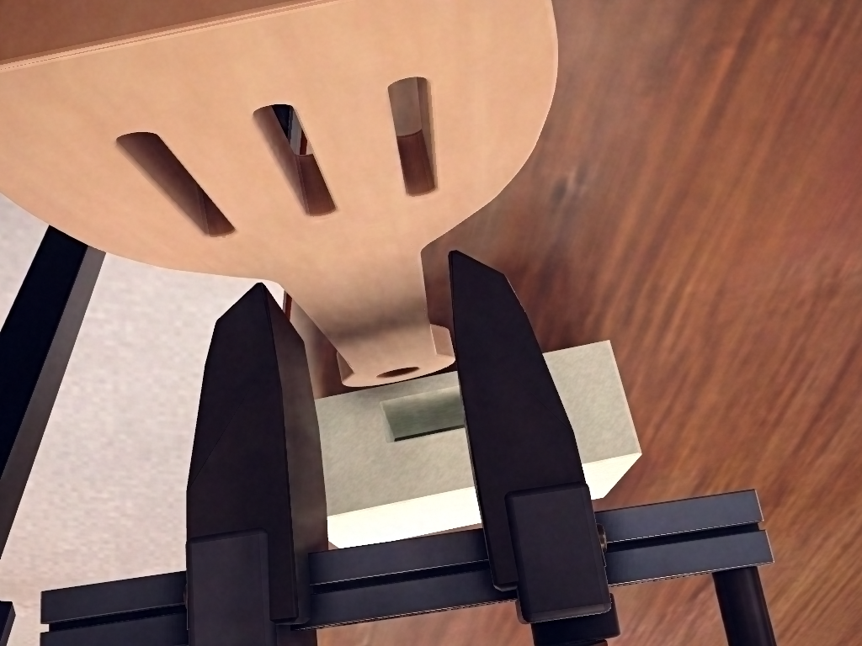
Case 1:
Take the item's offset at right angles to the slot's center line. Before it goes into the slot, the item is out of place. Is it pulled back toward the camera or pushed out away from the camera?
Pushed out

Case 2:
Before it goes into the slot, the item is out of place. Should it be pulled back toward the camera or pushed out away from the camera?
Pulled back

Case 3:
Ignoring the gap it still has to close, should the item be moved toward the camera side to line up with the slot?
Yes

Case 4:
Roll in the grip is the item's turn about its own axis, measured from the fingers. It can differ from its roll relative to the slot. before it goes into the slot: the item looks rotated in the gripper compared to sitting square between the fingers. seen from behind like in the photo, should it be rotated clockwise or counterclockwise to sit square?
clockwise

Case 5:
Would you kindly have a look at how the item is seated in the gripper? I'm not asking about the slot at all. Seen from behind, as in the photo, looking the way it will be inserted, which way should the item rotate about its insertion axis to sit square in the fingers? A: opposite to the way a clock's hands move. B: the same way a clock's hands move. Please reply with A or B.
B

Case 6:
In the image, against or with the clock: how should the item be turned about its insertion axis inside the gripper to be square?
with the clock

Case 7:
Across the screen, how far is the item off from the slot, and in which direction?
7.3 mm to the left

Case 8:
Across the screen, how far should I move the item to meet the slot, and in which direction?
7.3 mm to the right

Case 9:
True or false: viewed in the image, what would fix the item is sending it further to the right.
True

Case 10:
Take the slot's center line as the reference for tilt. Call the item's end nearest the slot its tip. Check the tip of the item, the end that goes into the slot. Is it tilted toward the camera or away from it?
Away from it
